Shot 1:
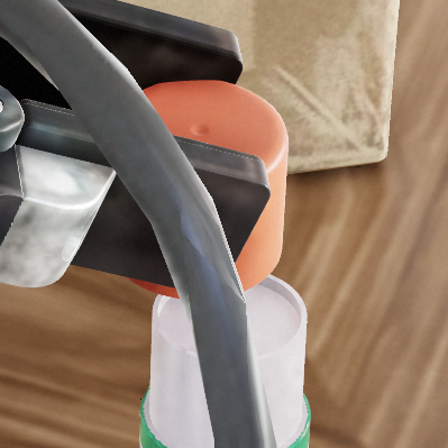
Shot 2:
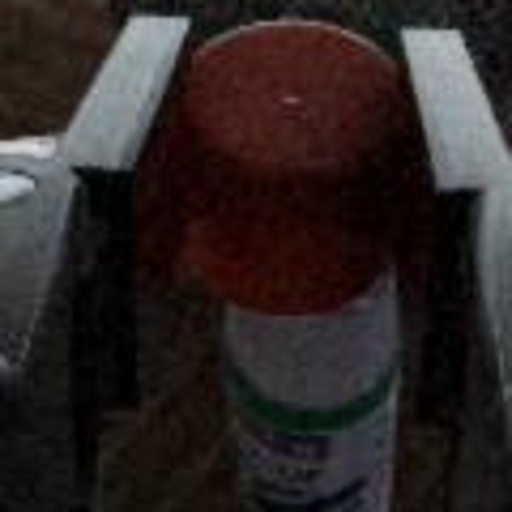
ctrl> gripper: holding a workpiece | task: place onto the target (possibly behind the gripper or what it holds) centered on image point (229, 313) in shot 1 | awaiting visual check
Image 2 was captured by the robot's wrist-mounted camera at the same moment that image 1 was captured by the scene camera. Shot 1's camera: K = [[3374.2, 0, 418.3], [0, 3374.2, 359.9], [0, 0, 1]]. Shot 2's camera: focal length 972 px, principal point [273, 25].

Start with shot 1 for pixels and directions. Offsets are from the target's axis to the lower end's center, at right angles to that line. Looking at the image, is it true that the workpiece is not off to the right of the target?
Yes
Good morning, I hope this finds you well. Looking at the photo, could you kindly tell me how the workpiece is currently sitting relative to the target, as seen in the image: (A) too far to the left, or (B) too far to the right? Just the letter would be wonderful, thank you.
A
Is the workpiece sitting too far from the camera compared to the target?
Yes
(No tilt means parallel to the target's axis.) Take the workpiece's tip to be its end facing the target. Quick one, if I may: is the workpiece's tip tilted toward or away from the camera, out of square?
Away
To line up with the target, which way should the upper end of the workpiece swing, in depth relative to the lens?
Away from the lens
